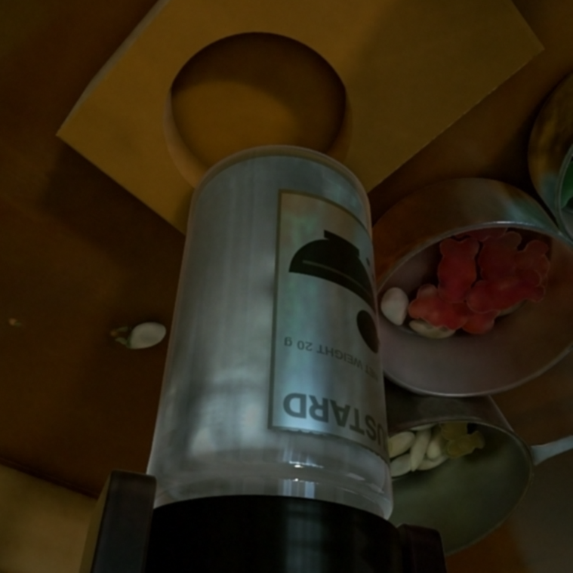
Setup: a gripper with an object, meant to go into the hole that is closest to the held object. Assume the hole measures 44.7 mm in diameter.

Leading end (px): [280, 209]
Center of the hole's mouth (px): [258, 130]
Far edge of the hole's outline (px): [261, 212]
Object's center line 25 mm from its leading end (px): [277, 290]
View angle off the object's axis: 46°
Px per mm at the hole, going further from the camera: 4.0
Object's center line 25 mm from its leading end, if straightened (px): [283, 268]
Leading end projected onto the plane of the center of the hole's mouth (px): [280, 197]
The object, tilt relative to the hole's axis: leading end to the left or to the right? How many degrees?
Right, 3°
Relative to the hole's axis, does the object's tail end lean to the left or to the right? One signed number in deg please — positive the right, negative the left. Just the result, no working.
-3
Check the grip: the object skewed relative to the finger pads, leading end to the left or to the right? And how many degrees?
Left, 1°
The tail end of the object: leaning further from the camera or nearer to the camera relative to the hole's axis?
Further
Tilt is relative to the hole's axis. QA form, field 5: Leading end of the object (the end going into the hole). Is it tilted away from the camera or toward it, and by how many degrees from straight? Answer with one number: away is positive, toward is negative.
-16°
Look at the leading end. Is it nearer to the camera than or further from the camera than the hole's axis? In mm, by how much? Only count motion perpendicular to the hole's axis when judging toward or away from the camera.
Further, 18 mm
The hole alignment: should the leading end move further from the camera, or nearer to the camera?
Nearer
